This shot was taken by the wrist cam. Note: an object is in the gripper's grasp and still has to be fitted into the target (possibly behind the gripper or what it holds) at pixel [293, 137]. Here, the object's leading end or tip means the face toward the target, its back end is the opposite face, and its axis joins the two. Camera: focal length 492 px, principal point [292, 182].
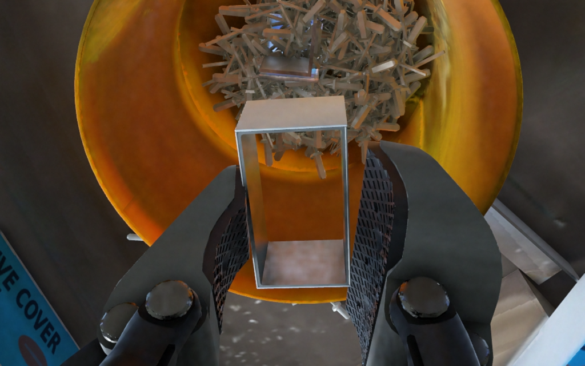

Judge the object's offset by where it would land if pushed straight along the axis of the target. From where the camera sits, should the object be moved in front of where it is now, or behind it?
in front

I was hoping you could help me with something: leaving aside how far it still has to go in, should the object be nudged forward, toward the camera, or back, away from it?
forward

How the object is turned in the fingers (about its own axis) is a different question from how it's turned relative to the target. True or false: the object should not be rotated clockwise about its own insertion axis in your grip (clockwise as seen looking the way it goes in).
False

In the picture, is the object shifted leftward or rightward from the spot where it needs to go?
It's shifted rightward.

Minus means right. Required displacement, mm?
3 mm

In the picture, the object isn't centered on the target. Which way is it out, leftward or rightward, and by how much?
Rightward, 3 mm
